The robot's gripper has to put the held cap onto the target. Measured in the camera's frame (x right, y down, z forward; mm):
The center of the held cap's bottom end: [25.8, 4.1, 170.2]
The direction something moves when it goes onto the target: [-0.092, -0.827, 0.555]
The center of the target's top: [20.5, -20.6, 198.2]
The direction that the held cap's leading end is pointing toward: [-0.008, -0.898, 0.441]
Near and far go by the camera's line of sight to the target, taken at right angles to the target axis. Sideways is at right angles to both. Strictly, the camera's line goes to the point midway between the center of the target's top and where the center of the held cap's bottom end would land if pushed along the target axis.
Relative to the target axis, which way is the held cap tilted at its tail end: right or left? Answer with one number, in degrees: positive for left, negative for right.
+6
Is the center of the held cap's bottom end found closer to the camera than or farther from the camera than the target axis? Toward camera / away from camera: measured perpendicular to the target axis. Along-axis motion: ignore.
Closer
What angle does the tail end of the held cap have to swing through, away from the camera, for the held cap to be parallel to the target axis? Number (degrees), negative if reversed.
-7
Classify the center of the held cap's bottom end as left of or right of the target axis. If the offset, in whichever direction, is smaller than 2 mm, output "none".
Right
